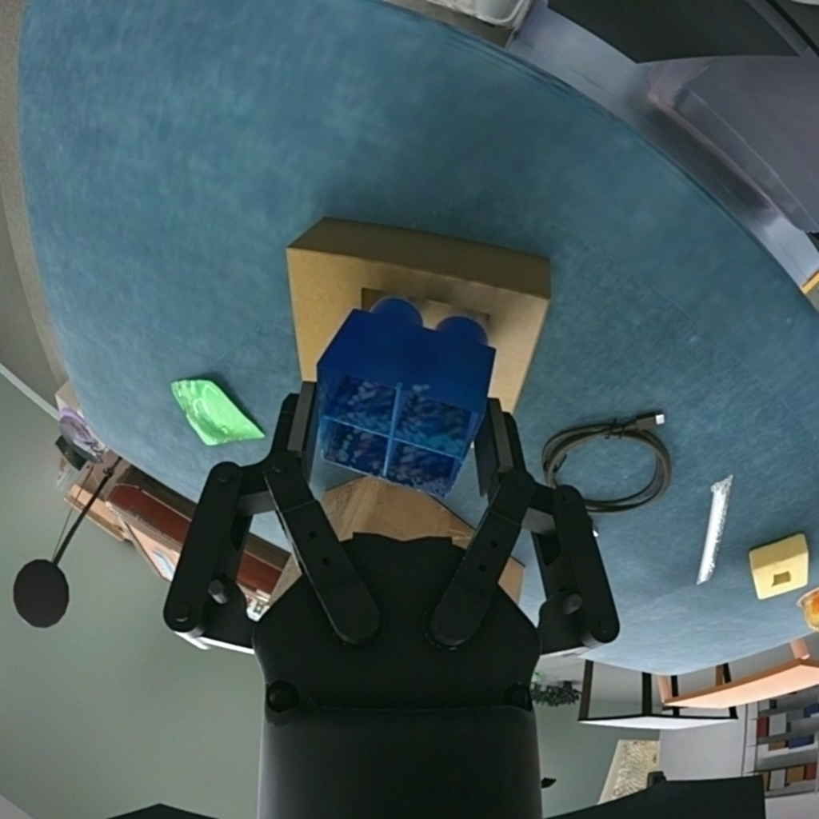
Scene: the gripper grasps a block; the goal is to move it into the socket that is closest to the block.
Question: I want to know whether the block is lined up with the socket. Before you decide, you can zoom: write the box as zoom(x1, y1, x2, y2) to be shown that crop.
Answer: zoom(230, 150, 570, 490)
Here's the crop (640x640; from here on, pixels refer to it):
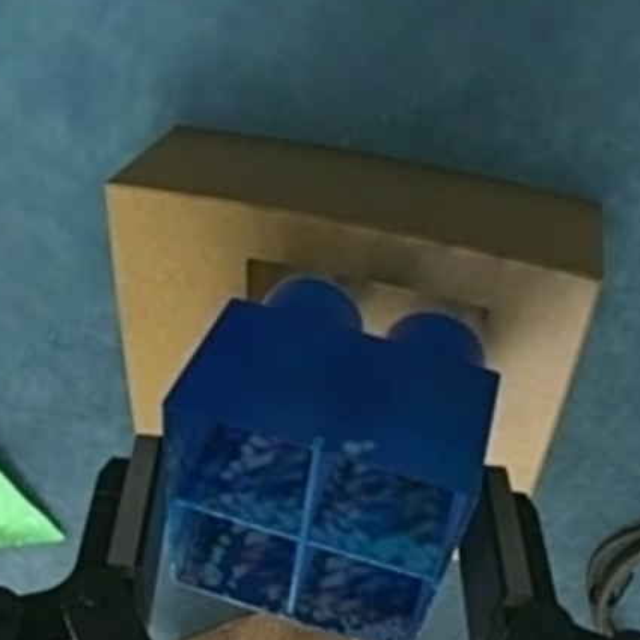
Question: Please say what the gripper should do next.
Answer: Roll the block 4.3° counterclockwise, as seen from its rear end. Shift the block 2.7 mm left and 11.9 mm away from the camera. Then push it straight in.
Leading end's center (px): (365, 379)
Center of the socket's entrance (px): (354, 378)
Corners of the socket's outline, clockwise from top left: (246, 256), (490, 308), (448, 485), (247, 436)
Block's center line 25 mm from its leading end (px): (340, 441)
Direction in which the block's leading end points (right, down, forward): [0.27, -0.71, 0.65]
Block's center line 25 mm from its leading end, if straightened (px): (340, 439)
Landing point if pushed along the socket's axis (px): (376, 352)
